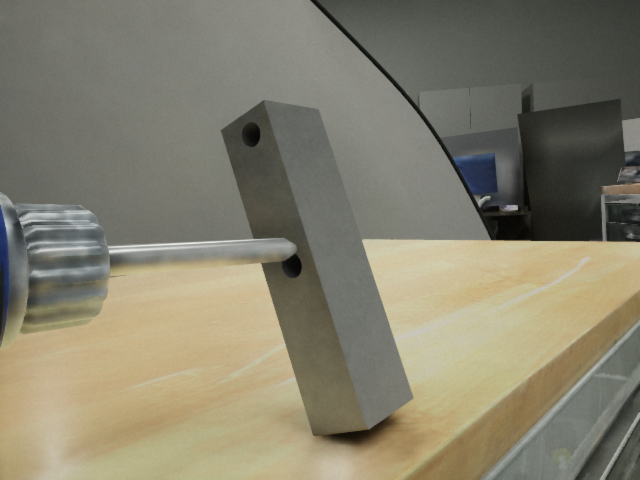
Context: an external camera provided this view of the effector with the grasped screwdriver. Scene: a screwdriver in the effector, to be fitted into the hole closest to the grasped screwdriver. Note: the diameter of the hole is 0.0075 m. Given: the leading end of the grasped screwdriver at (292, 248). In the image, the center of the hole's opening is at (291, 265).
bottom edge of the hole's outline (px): (293, 278)
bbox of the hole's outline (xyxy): [281, 252, 301, 278]
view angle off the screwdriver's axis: 46.1°
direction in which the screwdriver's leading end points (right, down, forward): [0.68, -0.03, 0.73]
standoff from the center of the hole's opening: 3.3 mm
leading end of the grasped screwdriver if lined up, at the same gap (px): (284, 267)
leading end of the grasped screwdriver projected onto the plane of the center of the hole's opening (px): (300, 247)

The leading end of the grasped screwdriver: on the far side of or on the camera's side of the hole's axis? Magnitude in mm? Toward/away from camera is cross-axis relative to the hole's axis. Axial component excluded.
camera's side, 4.5 mm

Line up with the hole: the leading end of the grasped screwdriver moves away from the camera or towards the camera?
away

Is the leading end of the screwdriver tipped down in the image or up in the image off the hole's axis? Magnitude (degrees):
down, 4.1°

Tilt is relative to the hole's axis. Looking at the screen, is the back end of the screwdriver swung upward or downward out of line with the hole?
upward

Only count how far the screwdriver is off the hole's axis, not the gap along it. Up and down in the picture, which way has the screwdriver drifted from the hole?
Up

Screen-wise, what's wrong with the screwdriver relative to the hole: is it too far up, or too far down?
It's too far up on the screen.

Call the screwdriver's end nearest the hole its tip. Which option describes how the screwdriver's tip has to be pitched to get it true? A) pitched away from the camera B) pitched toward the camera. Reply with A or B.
A

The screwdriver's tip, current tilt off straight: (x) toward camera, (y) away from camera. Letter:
x
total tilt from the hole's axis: 6.6°
